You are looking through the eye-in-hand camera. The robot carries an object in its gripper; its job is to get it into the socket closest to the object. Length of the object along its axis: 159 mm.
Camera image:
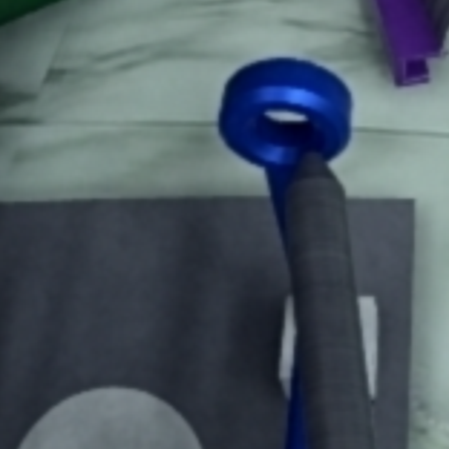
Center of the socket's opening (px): (282, 138)
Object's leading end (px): (311, 156)
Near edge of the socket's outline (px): (285, 113)
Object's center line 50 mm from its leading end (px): (335, 390)
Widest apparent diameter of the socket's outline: 78 px
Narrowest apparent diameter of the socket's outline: 47 px
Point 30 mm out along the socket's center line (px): (266, 262)
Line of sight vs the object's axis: 54°
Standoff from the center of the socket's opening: 7 mm
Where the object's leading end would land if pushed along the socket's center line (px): (313, 131)
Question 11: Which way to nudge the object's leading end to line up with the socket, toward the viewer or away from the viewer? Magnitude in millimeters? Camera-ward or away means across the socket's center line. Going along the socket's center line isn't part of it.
Away, 3 mm
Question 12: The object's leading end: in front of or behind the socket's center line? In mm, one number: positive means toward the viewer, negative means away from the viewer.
3
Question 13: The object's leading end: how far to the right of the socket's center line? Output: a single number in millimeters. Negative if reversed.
6
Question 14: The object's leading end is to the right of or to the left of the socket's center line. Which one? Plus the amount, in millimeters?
Right, 6 mm
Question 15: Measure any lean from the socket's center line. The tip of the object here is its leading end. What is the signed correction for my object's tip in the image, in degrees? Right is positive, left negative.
9°
